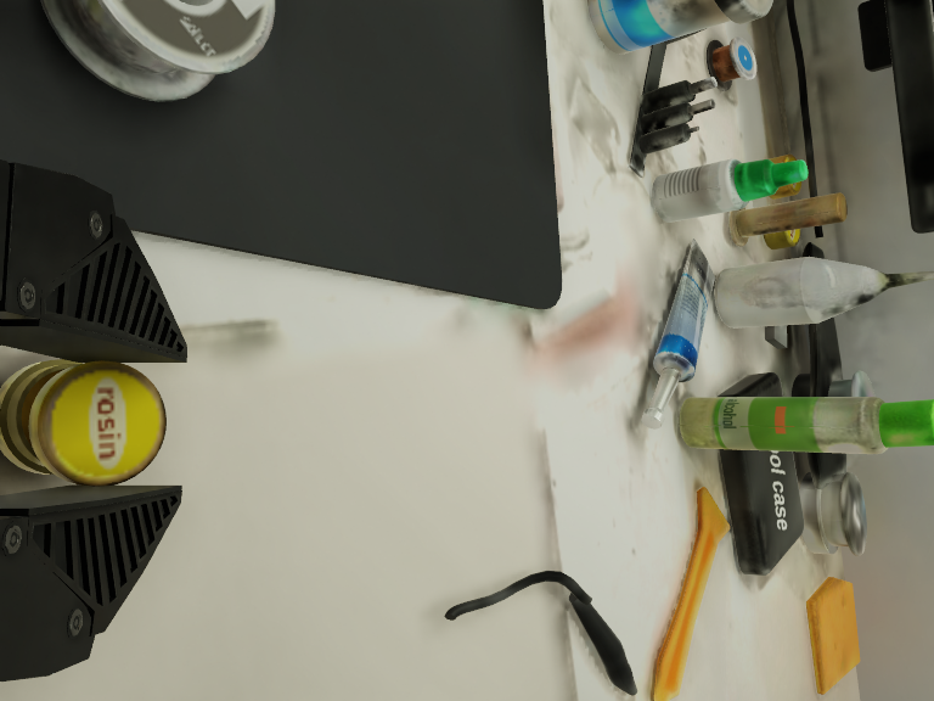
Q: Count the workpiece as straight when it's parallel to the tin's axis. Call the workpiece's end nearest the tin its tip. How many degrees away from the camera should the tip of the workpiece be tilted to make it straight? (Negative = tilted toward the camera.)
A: -4°
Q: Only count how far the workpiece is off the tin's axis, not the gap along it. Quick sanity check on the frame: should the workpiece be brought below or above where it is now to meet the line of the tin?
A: Above
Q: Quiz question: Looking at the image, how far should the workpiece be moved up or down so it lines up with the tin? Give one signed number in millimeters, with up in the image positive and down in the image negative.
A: +2.2 mm
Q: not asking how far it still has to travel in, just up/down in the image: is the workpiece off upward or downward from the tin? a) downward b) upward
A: a
